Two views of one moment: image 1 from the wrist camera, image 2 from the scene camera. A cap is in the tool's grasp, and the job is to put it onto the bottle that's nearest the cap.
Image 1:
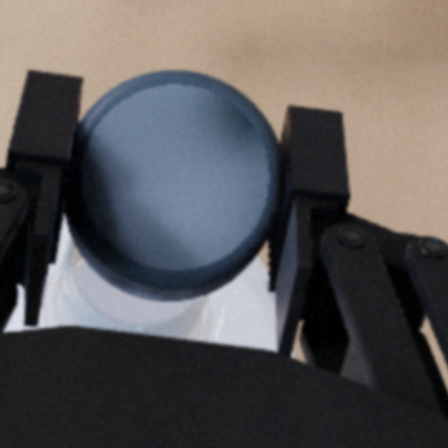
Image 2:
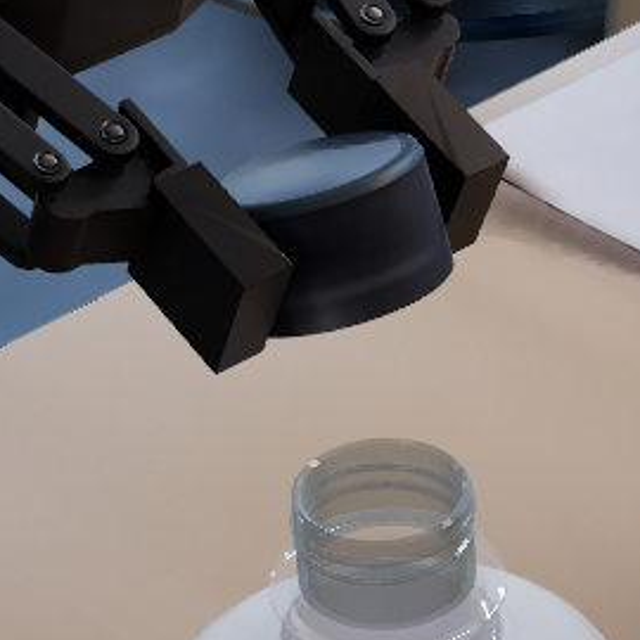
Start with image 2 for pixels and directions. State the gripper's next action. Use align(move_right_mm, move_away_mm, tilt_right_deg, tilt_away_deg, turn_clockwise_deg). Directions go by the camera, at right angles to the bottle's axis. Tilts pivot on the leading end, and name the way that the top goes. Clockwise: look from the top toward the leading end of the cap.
align(3.5, -1.7, 10, -15, 0)
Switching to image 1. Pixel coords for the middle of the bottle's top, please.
(140, 259)
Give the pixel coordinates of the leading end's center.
(169, 195)
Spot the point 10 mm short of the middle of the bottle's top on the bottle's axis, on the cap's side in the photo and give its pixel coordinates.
(146, 233)
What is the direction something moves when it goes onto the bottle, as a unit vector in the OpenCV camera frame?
[-0.15, 0.56, 0.81]
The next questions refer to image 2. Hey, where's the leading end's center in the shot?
(340, 293)
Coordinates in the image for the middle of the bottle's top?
(381, 488)
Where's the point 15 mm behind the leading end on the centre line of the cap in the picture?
(312, 186)
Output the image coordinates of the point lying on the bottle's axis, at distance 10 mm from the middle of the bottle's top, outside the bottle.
(376, 428)
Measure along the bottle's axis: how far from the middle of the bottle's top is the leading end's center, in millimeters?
30.7 mm
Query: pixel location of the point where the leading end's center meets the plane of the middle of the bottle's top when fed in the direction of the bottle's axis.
(354, 482)
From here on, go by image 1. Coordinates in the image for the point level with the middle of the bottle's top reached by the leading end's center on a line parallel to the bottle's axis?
(147, 280)
